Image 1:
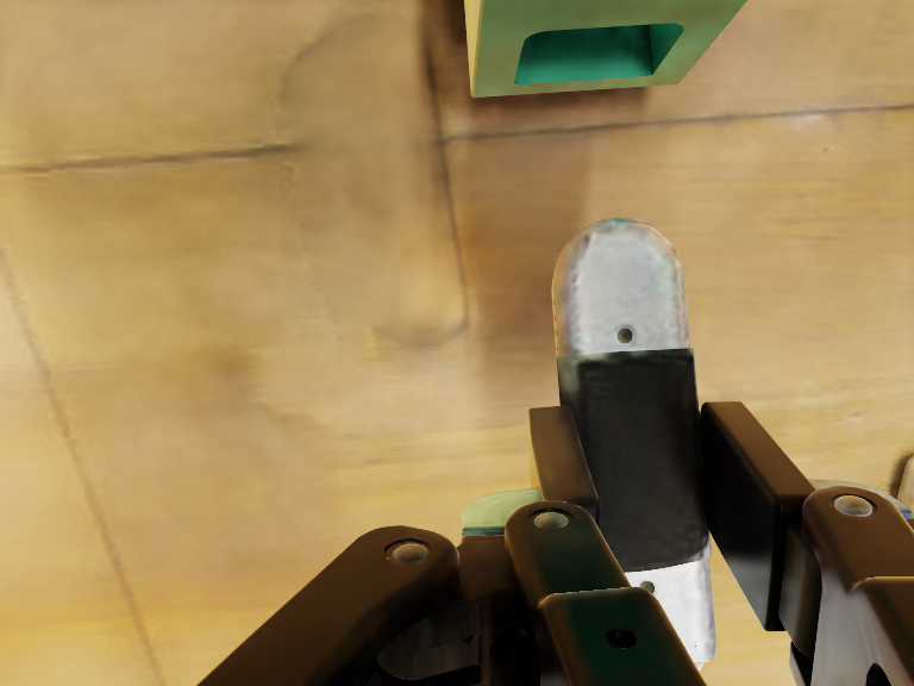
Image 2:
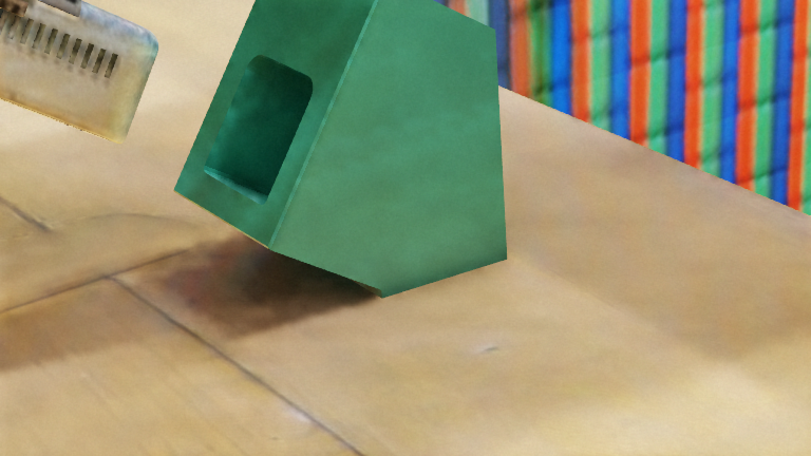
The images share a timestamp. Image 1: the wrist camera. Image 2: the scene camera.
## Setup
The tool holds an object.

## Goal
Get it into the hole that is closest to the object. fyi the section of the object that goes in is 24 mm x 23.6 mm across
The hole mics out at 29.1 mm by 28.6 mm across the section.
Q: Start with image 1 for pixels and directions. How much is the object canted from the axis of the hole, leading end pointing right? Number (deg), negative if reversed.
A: -0.6

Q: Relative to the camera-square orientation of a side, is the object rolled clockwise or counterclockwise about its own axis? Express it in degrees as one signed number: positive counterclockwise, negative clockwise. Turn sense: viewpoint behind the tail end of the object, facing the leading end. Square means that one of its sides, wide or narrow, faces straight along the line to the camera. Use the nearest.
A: -5.3

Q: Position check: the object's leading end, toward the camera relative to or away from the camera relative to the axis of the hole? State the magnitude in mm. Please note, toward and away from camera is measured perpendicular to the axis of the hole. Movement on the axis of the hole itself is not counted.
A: away, 3 mm

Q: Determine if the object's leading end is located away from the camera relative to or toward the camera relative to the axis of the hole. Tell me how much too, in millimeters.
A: away, 3 mm

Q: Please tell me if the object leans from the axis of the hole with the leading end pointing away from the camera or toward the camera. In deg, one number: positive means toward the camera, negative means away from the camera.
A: -0.3

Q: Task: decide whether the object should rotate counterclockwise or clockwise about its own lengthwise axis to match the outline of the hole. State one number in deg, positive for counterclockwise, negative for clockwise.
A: -5.8

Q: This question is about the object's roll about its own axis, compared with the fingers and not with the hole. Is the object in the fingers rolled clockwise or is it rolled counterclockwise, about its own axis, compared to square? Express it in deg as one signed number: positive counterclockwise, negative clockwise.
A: +4.9
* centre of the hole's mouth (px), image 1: (594, 56)
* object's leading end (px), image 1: (609, 225)
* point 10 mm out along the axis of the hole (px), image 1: (598, 108)
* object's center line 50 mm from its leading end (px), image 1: (631, 488)
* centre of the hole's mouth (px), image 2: (258, 127)
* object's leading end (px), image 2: (135, 90)
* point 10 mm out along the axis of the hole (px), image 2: (221, 112)
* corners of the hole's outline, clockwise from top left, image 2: (253, 50), (318, 80), (263, 206), (201, 171)
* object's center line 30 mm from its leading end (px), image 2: (12, 41)
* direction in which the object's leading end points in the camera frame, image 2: [0.74, 0.29, 0.61]
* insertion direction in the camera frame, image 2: [0.75, 0.29, 0.60]
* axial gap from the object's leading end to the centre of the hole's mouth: 32 mm
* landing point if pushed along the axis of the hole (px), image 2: (256, 138)
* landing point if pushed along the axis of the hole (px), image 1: (596, 60)

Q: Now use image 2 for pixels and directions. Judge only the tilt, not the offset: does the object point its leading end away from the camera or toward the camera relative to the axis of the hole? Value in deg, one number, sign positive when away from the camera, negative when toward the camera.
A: +0.5
